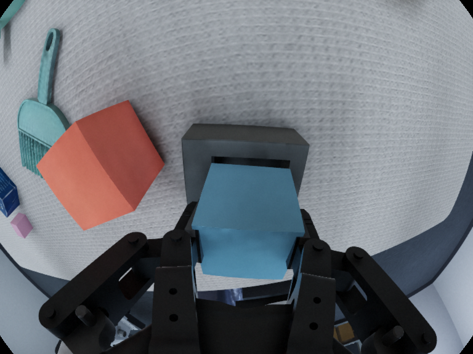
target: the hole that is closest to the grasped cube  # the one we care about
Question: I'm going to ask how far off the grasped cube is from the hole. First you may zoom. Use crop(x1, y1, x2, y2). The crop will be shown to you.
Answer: crop(190, 80, 380, 270)
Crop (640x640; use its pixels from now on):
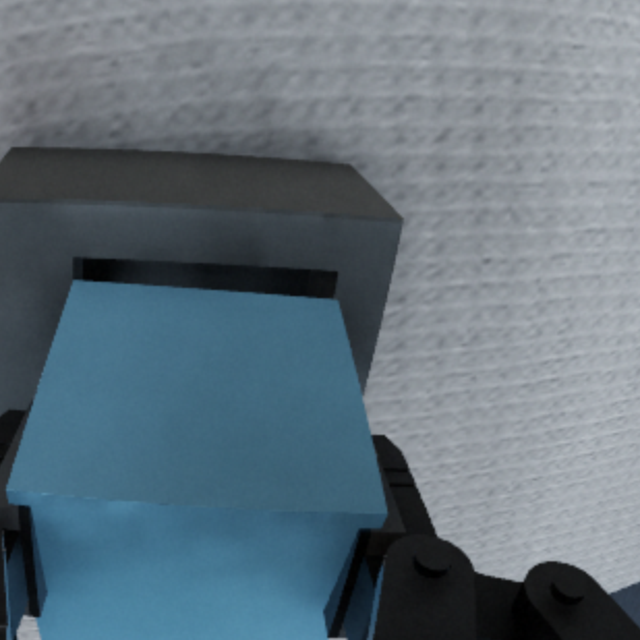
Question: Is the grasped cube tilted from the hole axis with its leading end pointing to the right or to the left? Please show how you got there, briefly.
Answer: Leading end at (197, 390)
50 mm back along its center line: (185, 602)
If it were straight, that would be at (216, 582)
The difference has a component of 32.7 px to the left
At about 6.59 px/mm, that's 32.7 / 6.59 = 5.0 mm
Its rear end leans asin(5.0 / 50) = 6° that way, so its leading end points to the right
So: Right
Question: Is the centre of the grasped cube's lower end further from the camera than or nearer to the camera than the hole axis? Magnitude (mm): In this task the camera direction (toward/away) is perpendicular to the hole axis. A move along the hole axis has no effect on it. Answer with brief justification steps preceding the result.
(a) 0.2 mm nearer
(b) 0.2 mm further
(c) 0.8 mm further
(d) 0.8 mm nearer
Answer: Leading end at (197, 390), hole at (197, 377)
Gap along the axis ≈ 6.3 mm
Pushed straight in, it lands at (195, 374)
Its miss has a component of 3.2 px nearer to the camera
Scale that way ≈ 3.84 px/mm
Offset = 3.2 / 3.84 = 0.8 mm
So: d
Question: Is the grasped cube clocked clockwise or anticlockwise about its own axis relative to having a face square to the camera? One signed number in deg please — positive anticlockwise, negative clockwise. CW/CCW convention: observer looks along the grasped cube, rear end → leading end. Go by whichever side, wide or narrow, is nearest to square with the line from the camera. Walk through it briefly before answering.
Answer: Across its leading end, its midline runs from (78, 381) to (315, 398)
Square to the camera, that would run from (78, 384) to (316, 395)
So it's rolled about 2° clockwise
So: -2
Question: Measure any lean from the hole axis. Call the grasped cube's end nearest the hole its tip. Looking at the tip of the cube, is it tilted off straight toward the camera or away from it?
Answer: Toward
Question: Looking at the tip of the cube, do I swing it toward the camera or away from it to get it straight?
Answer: Away
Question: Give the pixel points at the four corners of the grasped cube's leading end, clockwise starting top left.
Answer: (72, 279), (338, 298), (295, 477), (84, 462)
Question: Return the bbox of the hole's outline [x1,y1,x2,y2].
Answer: [72, 257, 339, 471]
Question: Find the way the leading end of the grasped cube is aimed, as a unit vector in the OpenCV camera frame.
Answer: [0.08, -0.59, 0.81]
